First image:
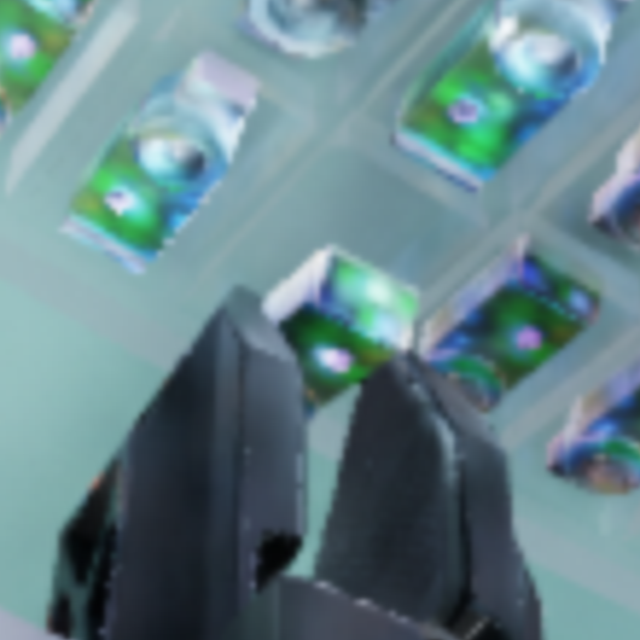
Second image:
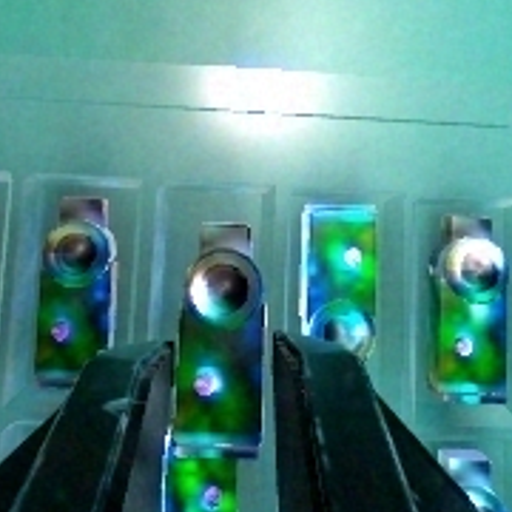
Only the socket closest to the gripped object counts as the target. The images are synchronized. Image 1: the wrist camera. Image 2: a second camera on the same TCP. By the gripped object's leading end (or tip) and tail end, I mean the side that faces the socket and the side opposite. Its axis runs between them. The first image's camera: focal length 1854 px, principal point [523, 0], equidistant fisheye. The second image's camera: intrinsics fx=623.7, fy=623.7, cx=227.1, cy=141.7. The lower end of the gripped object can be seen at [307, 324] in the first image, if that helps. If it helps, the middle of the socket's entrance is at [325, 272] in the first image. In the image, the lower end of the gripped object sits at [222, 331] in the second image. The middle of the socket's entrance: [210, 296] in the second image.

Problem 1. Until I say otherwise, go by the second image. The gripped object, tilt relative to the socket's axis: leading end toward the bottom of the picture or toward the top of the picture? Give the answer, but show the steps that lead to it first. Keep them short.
Leading end at [222, 331]
10 mm back along its center line: [221, 335]
If it were straight, that would be at [224, 343]
The difference has a component of 8.1 px toward the top of the picture
At about 7.26 px/mm, that's 8.1 / 7.26 = 1.1 mm
Its tail end leans asin(1.1 / 10) = 6° that way, so its leading end points toward the bottom of the picture
So: Down
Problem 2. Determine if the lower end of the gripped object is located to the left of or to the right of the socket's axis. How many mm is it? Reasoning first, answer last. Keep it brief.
Leading end at [222, 331], socket at [210, 296]
Gap along the axis ≈ 11.9 mm
Pushed straight in, it lands at [219, 318]
Its miss has a component of 8.5 px to the right
Scale that way ≈ 5.65 px/mm
Offset = 8.5 / 5.65 = 1.5 mm
So: Right, 1.5 mm
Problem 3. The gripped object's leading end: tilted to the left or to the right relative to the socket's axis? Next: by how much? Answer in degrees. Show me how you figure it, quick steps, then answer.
Leading end at [222, 331]
10 mm back along its center line: [221, 335]
If it were straight, that would be at [224, 343]
The difference has a component of 3.2 px to the left
At about 7.04 px/mm, that's 3.2 / 7.04 = 0.5 mm
Its tail end leans asin(0.5 / 10) = 3° that way, so its leading end points to the right
So: Right, 3°
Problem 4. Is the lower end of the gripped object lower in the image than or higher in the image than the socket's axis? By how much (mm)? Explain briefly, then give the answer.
Leading end at [222, 331], socket at [210, 296]
Gap along the axis ≈ 11.9 mm
Pushed straight in, it lands at [219, 318]
Its miss has a component of 22.2 px toward the bottom of the picture
Scale that way ≈ 5.79 px/mm
Offset = 22.2 / 5.79 = 3.8 mm
So: Lower, 3.8 mm
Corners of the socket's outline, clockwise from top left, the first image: [335, 139], [490, 230], [316, 386], [175, 308]
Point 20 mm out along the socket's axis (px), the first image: [289, 398]
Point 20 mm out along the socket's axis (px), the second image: [213, 314]
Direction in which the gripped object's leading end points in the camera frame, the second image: [0.00, 0.23, 0.97]
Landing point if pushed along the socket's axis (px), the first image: [328, 250]
